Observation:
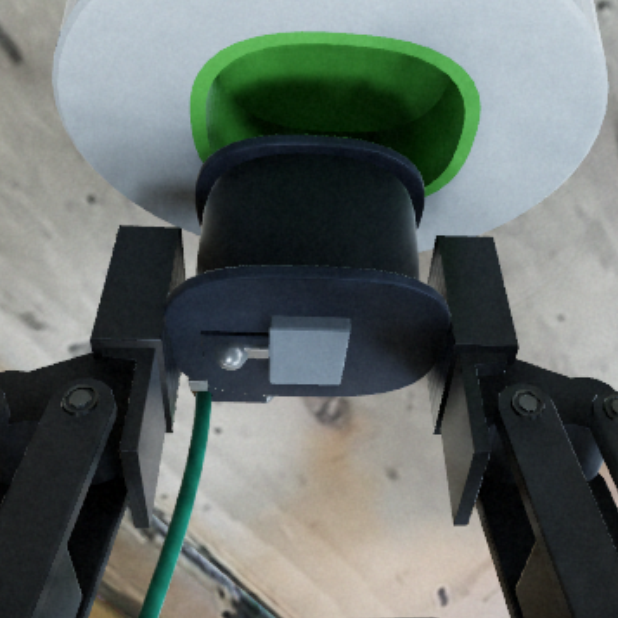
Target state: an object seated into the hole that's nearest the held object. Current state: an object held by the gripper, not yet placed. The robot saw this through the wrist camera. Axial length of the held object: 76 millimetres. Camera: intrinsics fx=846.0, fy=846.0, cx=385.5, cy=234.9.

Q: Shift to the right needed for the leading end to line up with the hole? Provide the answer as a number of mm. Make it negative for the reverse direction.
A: 3
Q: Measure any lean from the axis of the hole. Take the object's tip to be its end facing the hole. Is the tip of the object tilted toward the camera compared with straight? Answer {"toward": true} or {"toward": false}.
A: {"toward": false}
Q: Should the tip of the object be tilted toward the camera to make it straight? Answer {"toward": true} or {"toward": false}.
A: {"toward": true}
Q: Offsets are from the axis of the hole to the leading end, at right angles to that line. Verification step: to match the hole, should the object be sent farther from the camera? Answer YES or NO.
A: NO
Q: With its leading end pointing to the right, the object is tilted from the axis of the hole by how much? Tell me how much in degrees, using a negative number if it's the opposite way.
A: -0.4
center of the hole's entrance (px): [335, 133]
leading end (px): [310, 204]
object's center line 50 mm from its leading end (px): [300, 587]
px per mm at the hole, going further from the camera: 4.7
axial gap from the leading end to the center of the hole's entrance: 3 mm
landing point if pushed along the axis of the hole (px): [311, 185]
